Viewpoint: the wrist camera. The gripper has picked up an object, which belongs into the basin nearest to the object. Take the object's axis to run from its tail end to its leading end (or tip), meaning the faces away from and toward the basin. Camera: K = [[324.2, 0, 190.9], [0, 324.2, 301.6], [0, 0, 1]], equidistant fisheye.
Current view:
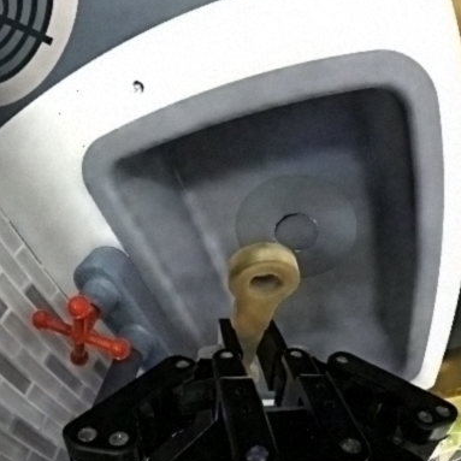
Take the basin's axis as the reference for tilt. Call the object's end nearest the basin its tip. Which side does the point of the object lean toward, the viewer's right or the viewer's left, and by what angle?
The viewer's left, 11°

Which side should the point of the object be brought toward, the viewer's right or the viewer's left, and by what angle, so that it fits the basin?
The viewer's right, 11°

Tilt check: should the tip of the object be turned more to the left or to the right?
right

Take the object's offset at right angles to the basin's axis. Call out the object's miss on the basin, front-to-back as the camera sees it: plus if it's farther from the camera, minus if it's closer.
+10 mm

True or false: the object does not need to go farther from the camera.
True

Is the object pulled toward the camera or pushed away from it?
pushed

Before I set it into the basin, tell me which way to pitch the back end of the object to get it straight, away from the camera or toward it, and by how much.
Toward the camera by 11°

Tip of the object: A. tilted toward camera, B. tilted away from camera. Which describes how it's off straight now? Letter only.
A

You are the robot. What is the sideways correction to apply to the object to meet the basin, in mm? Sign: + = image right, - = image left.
+30 mm

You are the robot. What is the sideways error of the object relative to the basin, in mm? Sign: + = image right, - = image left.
-30 mm
